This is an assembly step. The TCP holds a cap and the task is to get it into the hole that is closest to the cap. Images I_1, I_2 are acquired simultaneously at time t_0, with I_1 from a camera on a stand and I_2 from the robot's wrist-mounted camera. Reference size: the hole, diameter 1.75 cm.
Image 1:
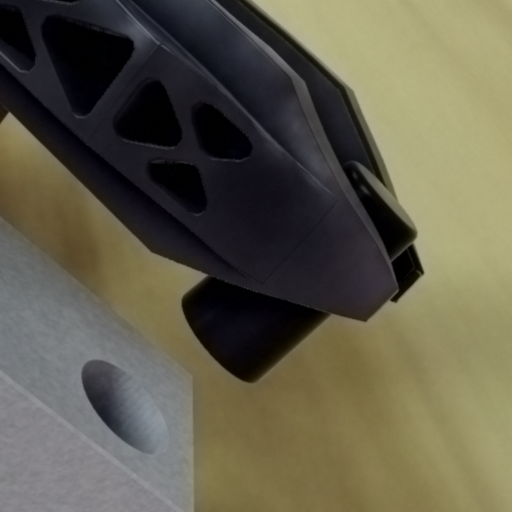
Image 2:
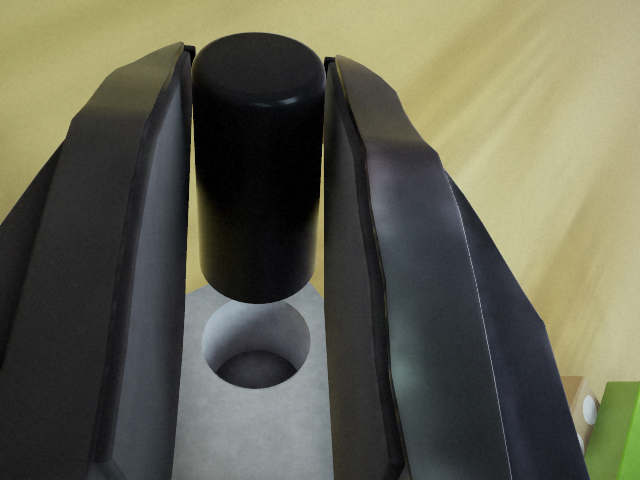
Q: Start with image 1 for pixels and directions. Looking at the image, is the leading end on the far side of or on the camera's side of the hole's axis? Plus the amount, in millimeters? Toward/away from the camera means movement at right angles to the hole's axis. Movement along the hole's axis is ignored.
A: 0.6 mm to the camera's side
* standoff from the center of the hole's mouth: 18.3 mm
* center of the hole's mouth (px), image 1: (126, 406)
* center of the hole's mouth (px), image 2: (256, 339)
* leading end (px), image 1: (220, 338)
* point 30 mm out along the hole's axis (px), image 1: (272, 274)
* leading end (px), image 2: (258, 258)
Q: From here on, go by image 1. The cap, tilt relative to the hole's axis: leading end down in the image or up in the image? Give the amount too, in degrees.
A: 1 deg up
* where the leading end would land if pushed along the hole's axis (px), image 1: (133, 416)
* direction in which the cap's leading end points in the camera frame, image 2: [-0.08, 0.67, 0.73]
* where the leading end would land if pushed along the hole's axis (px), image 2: (258, 328)
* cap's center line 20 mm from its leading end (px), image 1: (326, 247)
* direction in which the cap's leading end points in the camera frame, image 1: [-0.71, 0.63, 0.30]
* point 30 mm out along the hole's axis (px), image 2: (256, 209)
